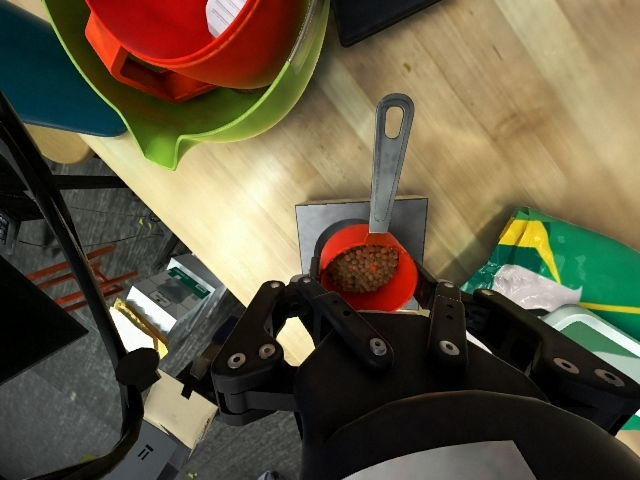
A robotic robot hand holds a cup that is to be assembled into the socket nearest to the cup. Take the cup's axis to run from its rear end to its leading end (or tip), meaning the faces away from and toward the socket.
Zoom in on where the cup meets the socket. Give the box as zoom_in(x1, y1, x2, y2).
zoom_in(250, 200, 430, 380)
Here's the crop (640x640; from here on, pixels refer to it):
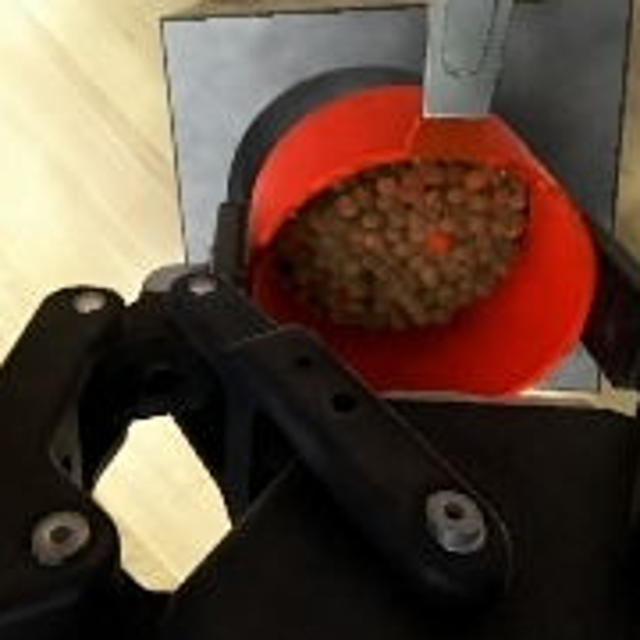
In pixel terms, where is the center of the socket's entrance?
(367, 208)
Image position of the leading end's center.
(391, 215)
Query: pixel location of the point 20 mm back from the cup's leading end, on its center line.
(406, 263)
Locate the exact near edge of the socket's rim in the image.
(369, 65)
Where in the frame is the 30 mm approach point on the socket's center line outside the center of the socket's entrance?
(365, 257)
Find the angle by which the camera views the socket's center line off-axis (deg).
22
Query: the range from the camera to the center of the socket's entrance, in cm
18.7 cm
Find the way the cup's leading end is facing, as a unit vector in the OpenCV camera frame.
[0.02, -0.45, 0.90]
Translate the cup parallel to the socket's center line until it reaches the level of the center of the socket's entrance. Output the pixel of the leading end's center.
(391, 200)
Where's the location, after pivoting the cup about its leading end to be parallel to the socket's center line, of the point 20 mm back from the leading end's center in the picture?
(392, 250)
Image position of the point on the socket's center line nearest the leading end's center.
(366, 224)
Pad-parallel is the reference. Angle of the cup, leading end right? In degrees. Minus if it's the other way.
-1
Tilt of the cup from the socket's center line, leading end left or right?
Left
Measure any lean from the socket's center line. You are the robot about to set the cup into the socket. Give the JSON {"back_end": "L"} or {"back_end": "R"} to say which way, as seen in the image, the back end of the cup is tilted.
{"back_end": "R"}
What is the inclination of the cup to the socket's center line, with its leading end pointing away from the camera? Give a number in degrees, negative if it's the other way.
-10
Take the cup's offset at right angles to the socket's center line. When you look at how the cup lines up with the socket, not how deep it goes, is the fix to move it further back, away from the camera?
Yes
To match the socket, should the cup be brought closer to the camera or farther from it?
Farther
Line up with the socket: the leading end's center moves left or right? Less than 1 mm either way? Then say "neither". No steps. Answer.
Left
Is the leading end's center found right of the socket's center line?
Yes
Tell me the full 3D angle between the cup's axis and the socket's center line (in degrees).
14
